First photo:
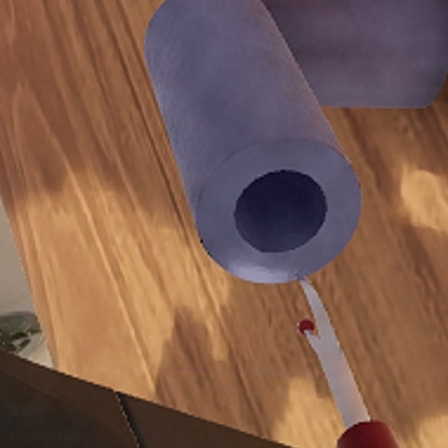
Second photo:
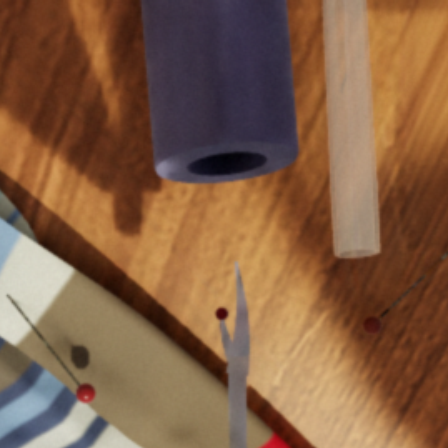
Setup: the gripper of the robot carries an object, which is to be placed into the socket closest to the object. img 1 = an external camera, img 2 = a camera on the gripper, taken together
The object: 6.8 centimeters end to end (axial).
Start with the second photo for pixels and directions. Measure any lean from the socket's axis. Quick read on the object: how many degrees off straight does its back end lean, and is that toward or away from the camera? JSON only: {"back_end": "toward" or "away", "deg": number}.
{"back_end": "away", "deg": 1.6}

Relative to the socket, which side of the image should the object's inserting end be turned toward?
Left

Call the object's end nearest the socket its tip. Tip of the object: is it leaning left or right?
Right.

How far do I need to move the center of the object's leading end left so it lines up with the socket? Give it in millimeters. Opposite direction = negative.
0.5

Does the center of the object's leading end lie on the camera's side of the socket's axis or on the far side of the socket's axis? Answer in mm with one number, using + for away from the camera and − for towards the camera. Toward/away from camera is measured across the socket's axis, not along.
-0.9

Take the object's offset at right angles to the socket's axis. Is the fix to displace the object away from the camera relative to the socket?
Yes

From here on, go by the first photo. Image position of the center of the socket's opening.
(280, 212)

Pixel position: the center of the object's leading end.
(299, 270)

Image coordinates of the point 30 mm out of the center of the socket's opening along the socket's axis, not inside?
(339, 352)

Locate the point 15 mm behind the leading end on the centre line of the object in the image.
(331, 353)

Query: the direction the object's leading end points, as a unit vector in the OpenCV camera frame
[-0.21, -0.56, 0.80]

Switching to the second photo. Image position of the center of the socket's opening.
(226, 164)

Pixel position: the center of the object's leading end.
(237, 261)

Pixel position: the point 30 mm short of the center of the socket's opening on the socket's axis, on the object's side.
(242, 369)

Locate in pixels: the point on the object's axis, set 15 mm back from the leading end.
(238, 365)

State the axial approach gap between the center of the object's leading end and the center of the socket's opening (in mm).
14.4 mm

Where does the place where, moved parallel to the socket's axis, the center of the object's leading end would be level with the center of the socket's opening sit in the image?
(229, 162)

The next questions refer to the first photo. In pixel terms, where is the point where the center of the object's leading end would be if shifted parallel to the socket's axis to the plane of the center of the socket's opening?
(273, 209)

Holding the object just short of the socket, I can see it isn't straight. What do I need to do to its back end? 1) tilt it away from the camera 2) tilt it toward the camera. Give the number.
2

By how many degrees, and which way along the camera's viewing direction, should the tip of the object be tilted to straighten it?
4.3° away from the camera
